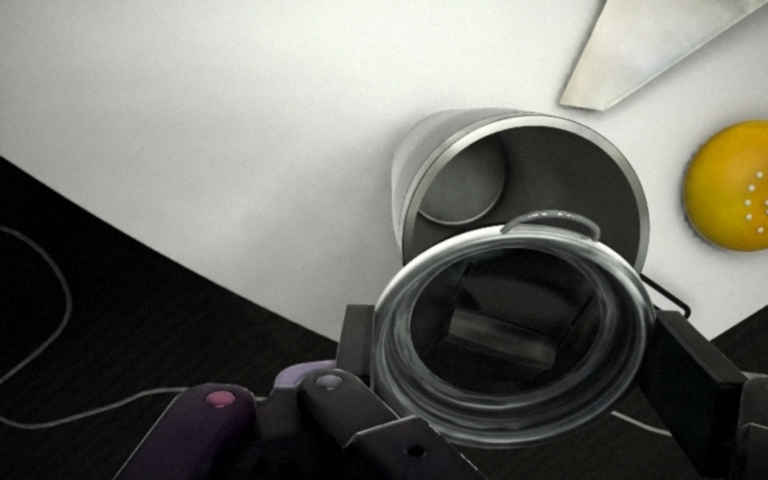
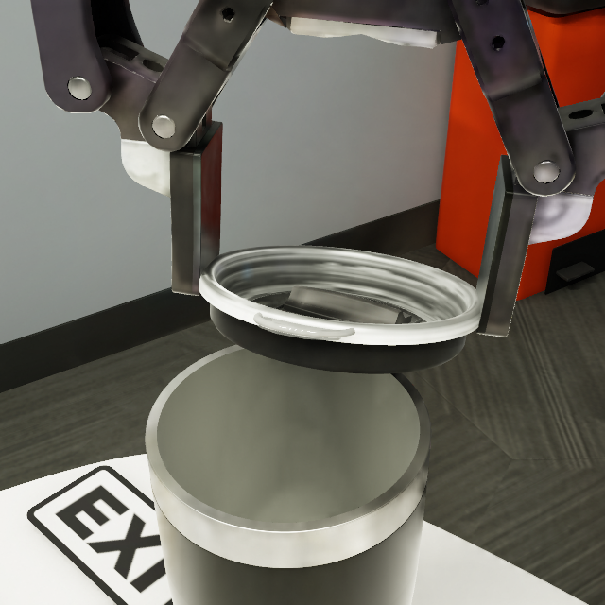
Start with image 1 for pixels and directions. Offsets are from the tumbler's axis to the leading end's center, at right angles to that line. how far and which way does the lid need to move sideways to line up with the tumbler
10 mm right
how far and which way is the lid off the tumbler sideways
10 mm left
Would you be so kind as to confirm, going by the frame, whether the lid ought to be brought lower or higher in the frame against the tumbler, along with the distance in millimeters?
Higher, 17 mm
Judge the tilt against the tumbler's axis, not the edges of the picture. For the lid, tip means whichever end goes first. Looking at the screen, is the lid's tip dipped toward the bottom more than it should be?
No
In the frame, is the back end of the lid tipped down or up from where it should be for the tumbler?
down
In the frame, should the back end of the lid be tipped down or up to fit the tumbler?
up
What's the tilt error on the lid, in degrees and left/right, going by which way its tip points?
4° right
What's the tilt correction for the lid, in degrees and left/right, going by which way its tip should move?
4° left
